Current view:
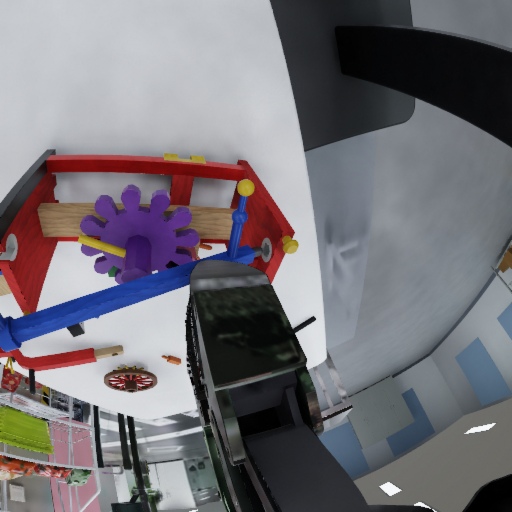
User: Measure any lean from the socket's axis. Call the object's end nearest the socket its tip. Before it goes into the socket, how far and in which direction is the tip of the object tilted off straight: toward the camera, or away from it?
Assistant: 12° away from the camera

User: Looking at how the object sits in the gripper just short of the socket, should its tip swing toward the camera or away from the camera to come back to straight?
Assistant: Its tip should swing 12° toward the camera.

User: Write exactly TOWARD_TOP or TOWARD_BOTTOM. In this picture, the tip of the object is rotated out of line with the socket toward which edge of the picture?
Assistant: TOWARD_TOP

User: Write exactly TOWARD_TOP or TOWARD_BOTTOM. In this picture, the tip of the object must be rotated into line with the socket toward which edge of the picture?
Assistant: TOWARD_BOTTOM
